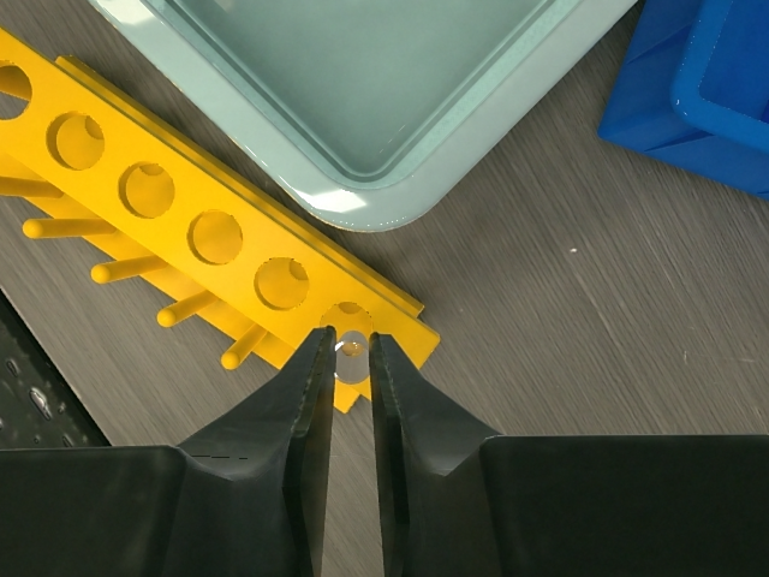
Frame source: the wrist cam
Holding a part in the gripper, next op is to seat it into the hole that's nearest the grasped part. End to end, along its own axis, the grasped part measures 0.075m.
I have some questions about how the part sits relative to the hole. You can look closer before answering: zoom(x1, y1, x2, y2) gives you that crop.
zoom(290, 290, 420, 420)
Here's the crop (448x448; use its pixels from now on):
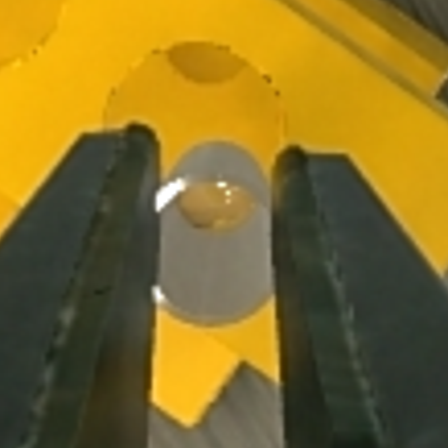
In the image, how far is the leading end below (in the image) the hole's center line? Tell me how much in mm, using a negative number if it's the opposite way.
5.6
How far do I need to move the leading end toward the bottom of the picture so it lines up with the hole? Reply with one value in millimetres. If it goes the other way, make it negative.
-5.6
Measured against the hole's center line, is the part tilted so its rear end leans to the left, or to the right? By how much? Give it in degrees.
right, 1°
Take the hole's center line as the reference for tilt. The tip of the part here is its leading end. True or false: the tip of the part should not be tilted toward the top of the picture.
False
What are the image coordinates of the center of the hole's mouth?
[195, 135]
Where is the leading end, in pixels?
[217, 187]
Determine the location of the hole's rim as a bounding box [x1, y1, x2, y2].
[103, 44, 285, 224]
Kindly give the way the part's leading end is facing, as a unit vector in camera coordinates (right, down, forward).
[-0.05, 0.04, 1.00]
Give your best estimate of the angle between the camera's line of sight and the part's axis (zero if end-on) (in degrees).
4°
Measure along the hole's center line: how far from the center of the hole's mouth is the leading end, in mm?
Hard to tell when looking along the axis: probably 0 to 23 mm. A look from the side would settle it.
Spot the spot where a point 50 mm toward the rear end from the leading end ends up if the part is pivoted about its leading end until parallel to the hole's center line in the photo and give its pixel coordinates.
[208, 313]
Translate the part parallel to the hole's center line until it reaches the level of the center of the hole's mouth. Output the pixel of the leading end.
[218, 180]
